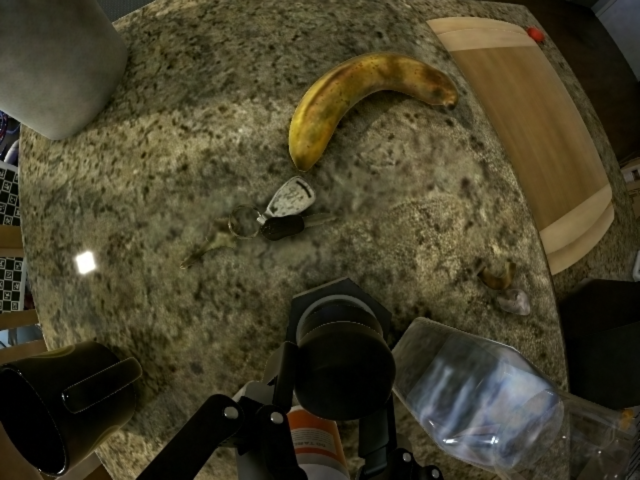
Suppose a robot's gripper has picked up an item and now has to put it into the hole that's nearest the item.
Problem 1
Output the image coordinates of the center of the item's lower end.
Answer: [340, 339]
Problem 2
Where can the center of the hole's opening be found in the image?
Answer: [338, 336]
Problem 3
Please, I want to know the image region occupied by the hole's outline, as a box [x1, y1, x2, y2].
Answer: [300, 299, 375, 371]
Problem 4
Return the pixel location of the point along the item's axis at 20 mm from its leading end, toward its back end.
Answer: [342, 363]
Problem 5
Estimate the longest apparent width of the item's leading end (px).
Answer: 84
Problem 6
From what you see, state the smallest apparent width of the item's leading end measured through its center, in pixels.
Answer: 64
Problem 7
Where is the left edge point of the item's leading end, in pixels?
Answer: [298, 338]
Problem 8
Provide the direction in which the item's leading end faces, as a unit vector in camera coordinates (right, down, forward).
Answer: [0.03, -0.34, 0.94]
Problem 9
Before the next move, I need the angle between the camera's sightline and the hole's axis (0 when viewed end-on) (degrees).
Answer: 14
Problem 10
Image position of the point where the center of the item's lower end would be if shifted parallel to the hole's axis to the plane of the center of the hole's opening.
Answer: [335, 330]
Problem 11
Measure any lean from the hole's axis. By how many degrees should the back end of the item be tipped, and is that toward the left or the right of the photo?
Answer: 5°, toward the right.
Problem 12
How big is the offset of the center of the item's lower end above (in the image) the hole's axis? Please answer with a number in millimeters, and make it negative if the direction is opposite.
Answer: 3.6
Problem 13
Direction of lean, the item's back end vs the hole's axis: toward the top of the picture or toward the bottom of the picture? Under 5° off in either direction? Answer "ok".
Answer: Down
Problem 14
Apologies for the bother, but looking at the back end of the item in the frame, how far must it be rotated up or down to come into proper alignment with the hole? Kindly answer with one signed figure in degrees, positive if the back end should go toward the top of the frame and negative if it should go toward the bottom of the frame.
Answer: +26°
